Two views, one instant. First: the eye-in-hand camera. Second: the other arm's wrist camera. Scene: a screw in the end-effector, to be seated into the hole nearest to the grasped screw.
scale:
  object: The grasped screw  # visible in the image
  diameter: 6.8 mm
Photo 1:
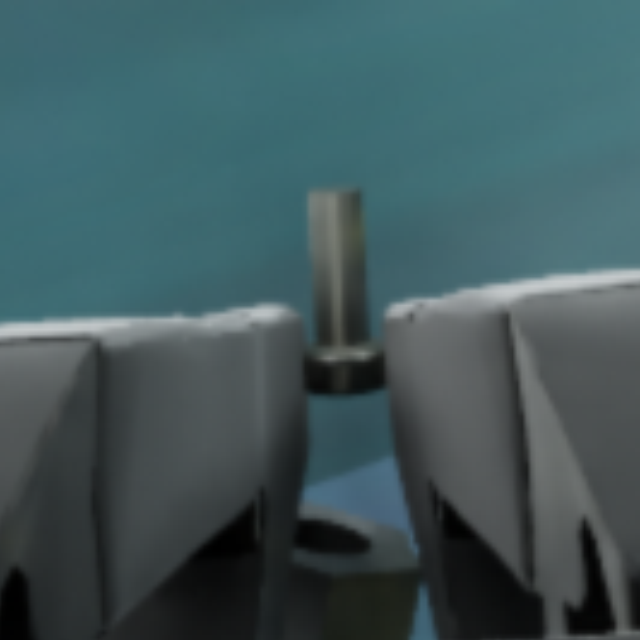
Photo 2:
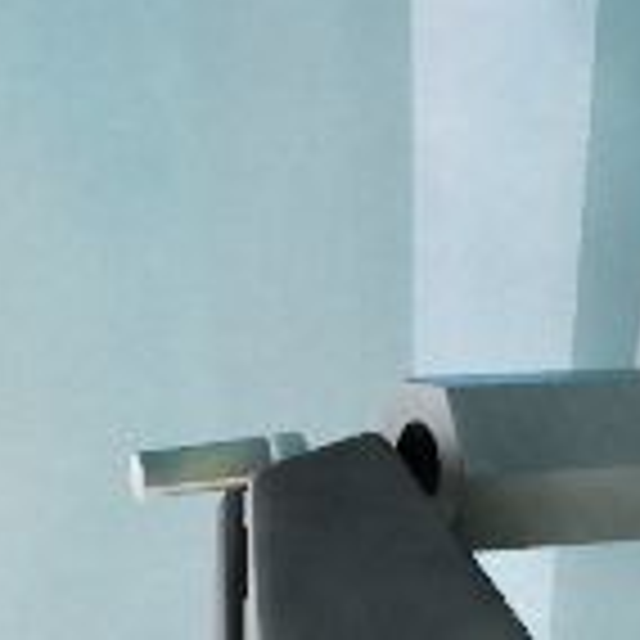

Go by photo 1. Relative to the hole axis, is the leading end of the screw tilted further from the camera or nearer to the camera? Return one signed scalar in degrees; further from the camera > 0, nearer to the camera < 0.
1
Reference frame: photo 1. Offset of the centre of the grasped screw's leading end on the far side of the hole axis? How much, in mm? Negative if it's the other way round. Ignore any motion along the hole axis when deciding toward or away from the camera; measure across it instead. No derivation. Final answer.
0.1
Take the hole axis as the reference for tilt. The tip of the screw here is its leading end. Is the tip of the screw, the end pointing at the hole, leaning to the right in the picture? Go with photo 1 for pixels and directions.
Yes
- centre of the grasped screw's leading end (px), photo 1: (346, 386)
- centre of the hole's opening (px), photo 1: (320, 536)
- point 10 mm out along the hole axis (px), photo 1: (347, 399)
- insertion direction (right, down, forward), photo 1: [-0.19, 0.98, -0.02]
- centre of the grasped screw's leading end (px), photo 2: (304, 471)
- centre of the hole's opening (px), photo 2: (417, 465)
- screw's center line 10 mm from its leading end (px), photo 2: (188, 486)
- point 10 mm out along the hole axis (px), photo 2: (315, 471)
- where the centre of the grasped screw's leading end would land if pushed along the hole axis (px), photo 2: (415, 464)
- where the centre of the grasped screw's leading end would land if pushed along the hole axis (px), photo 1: (317, 535)
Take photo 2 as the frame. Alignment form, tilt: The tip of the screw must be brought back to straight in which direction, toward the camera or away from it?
The tip must be brought back 14° away from the camera.
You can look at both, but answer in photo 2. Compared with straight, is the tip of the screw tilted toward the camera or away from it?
The tip is tilted 14° toward the camera.
